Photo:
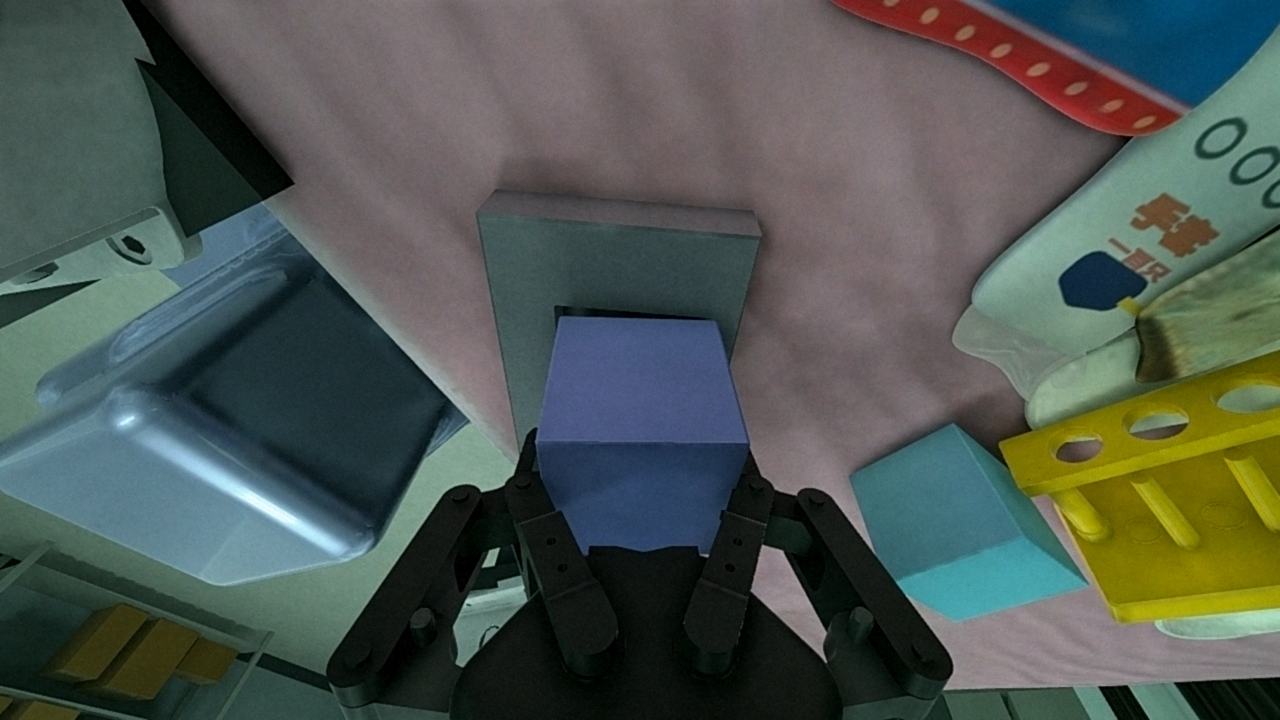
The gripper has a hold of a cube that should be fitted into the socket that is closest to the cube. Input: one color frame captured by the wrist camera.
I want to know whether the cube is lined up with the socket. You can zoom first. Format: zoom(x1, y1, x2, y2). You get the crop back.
zoom(420, 310, 750, 640)
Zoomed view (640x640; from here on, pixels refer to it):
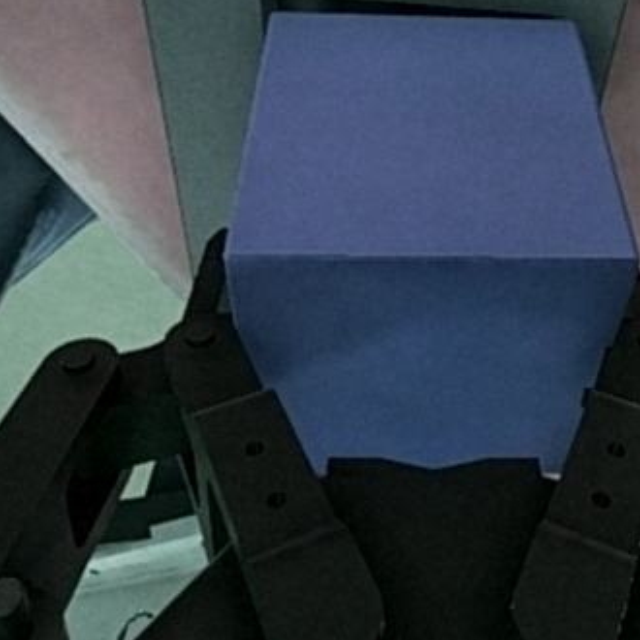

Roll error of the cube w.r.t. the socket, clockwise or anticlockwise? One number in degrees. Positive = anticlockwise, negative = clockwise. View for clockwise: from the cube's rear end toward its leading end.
+1

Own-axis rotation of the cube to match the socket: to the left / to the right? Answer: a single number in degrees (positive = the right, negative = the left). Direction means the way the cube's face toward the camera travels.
+1

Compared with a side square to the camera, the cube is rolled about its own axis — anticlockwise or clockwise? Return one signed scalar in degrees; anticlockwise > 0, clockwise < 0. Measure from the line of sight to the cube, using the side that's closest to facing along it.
-4

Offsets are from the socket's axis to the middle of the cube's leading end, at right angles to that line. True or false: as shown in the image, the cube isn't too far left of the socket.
True

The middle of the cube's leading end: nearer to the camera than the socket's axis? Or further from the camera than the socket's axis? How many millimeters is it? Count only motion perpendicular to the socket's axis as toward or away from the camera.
0.4 mm nearer

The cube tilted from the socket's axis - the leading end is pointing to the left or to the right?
Left
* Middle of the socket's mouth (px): (405, 125)
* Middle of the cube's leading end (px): (417, 134)
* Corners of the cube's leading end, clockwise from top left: (270, 9), (577, 18), (534, 233), (287, 230)
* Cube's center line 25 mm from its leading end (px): (419, 211)
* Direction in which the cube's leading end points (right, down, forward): [-0.03, -0.64, 0.76]
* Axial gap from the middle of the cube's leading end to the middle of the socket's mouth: 3.5 mm
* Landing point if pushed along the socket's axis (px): (418, 125)
